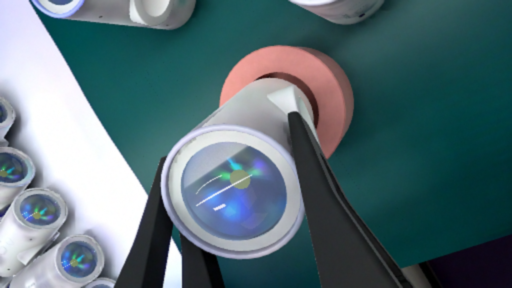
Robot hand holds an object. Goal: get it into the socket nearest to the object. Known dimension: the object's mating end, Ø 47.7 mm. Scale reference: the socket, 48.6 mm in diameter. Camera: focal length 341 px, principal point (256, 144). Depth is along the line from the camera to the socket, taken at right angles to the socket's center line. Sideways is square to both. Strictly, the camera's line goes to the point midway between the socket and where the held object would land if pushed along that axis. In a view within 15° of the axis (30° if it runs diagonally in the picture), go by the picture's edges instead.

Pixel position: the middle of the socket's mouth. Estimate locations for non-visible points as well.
(277, 114)

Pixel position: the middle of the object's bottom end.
(271, 119)

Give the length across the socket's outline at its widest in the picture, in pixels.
83

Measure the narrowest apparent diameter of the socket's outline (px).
77

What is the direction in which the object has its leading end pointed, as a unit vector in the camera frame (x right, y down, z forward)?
[0.18, -0.33, 0.93]

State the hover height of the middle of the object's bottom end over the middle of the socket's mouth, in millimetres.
6

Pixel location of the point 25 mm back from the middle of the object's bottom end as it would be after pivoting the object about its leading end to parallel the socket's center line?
(255, 127)

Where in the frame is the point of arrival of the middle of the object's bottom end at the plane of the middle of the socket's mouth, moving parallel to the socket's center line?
(274, 117)

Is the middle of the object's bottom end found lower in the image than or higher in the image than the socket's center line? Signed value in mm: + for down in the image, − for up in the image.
1

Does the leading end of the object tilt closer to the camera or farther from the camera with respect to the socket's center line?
farther

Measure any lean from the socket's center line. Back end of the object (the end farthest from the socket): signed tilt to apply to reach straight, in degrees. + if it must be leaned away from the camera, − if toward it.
8°

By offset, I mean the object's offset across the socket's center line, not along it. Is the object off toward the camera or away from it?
away

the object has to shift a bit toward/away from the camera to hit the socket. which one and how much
toward, 3 mm
